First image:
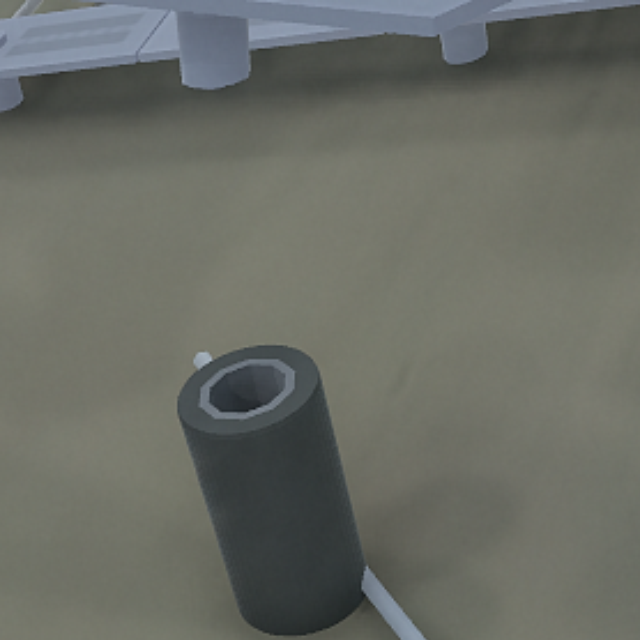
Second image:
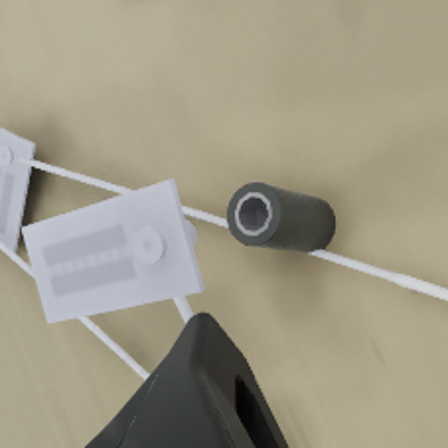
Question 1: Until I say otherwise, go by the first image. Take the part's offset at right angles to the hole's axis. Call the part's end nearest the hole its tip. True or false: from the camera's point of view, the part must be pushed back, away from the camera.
False

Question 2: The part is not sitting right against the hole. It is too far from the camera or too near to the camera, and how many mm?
Too far from the camera, by 6.2 mm.

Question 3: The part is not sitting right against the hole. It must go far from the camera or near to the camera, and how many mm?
Near to the camera, by 6.2 mm.

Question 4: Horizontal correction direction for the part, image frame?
left

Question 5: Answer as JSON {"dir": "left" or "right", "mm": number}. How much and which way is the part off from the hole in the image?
{"dir": "right", "mm": 4.6}

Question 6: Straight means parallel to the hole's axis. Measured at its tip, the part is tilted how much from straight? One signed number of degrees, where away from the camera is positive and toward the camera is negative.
-9.6°

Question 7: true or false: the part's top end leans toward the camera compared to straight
false

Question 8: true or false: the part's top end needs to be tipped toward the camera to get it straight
true

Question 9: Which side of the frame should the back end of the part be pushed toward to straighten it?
Left

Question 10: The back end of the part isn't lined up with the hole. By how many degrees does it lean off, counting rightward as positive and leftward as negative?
+10.6°

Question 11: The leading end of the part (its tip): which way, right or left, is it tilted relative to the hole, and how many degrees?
Left, 10.6°
